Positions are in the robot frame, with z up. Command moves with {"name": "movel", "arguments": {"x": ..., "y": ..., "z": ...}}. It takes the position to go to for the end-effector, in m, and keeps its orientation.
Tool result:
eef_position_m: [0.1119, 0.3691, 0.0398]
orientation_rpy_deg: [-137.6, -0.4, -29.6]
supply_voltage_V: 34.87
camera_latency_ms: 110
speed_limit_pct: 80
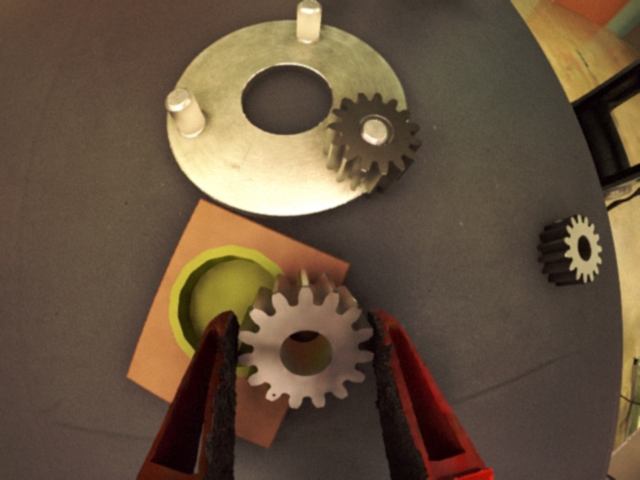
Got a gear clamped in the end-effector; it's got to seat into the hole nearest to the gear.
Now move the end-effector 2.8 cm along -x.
{"name": "movel", "arguments": {"x": 0.0839, "y": 0.3691, "z": 0.0398}}
